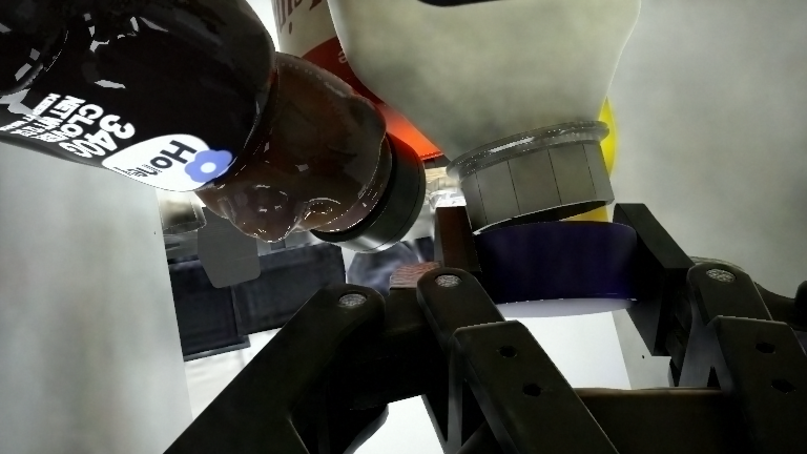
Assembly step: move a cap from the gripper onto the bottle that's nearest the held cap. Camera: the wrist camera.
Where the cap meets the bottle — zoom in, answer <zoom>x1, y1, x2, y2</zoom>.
<zoom>360, 80, 640, 360</zoom>
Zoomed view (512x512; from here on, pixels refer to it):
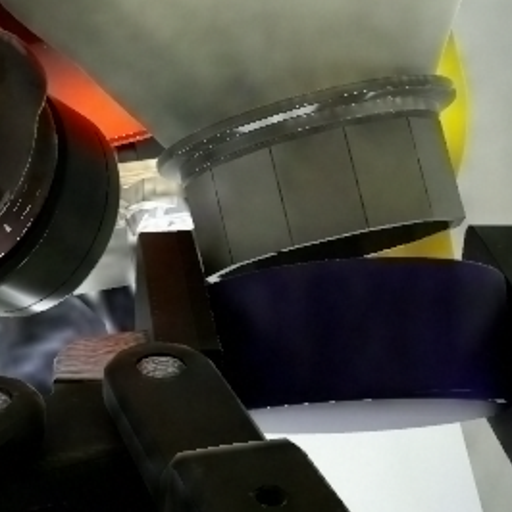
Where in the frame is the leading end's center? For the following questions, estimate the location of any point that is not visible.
[341, 290]
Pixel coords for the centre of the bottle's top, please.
[333, 252]
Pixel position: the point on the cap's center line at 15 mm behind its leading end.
[349, 404]
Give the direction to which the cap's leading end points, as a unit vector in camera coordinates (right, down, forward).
[-0.02, -0.97, 0.24]
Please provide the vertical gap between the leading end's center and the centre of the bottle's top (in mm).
5 mm
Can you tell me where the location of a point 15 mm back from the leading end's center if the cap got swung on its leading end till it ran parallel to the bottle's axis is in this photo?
[368, 402]
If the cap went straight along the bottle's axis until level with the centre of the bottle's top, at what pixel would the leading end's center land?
[331, 251]
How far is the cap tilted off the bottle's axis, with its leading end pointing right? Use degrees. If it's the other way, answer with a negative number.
9
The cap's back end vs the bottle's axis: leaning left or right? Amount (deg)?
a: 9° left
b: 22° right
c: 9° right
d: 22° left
a
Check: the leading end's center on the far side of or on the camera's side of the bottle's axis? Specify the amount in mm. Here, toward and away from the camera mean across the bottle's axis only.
Hard to tell from this view: probably between 7 mm to the camera's side and 5 mm to the far side. A closer look or another angle would help.
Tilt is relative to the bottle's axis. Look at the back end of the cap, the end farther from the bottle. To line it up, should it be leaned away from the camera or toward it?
Away
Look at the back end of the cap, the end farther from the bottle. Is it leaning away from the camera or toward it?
Toward it
